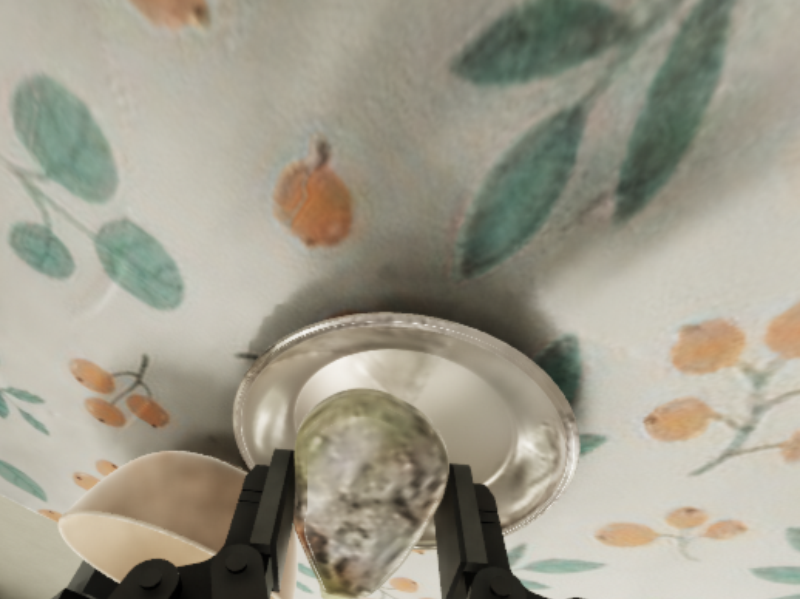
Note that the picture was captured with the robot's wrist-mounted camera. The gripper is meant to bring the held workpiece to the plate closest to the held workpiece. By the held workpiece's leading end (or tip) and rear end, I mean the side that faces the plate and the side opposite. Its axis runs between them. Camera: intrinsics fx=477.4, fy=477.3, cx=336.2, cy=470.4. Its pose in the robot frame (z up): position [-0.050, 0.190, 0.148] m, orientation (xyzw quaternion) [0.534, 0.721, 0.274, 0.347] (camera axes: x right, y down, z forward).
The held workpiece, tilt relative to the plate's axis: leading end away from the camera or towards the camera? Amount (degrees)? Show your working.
Leading end at (365, 499)
10 mm back along its center line: (365, 520)
If it were straight, that would be at (360, 524)
The difference has a component of 4.2 px towards the camera
At about 1.72 px/mm, that's 4.2 / 1.72 = 2.4 mm
Its rear end leans asin(2.4 / 10) = 14° that way, so its leading end points away from the camera
Final answer: Away, 14 degrees
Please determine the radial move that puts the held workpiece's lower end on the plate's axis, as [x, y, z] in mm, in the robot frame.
[27.6, 11.7, 0.0]
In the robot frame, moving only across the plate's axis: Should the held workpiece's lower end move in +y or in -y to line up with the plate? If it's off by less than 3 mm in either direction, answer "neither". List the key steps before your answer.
Move right ≈ 7.5 mm, along [-0.15, 0.99, 0.00]
Move away from the camera ≈ 29.1 mm, along [0.99, 0.15, 0.00]
y: 7.5 × 0.99 + 29.1 × 0.15 = 11.8 mm
Final answer: +y
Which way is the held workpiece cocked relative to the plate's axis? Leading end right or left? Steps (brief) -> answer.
Leading end at (365, 499)
10 mm back along its center line: (365, 520)
If it were straight, that would be at (360, 524)
The difference has a component of 4.1 px right
At about 3.22 px/mm, that's 4.1 / 3.22 = 1.3 mm
Its rear end leans asin(1.3 / 10) = 7° that way, so its leading end points left
Final answer: Left
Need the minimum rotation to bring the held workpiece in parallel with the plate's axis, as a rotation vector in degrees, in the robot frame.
[5, 15, 0]
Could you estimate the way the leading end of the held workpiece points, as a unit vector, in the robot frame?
[0.26, -0.09, -0.96]
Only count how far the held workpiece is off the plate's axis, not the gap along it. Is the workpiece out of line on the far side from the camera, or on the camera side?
On the camera side, 29.1 mm.
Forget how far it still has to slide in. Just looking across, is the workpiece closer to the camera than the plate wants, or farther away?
closer
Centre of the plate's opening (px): (393, 463)
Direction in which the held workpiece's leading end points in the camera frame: [0.06, -0.61, 0.79]
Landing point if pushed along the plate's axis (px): (384, 411)
